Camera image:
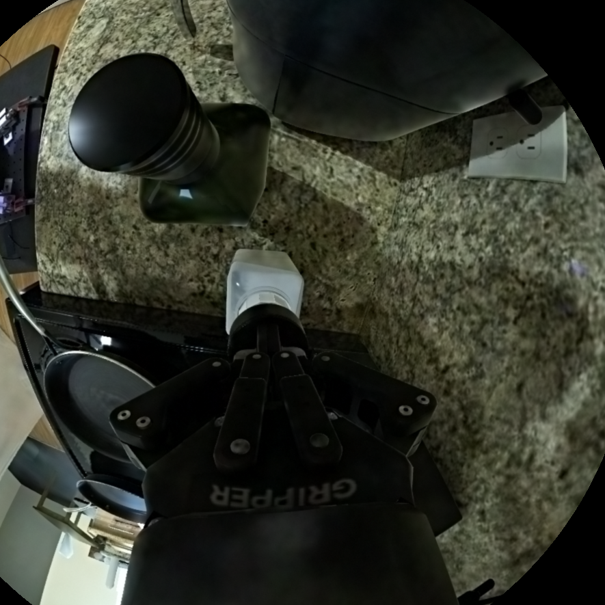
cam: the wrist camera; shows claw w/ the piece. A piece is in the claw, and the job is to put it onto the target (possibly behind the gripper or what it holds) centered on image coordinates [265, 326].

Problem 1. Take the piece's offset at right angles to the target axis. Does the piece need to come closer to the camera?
No.
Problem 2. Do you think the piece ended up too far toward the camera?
Yes
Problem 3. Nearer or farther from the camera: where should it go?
farther
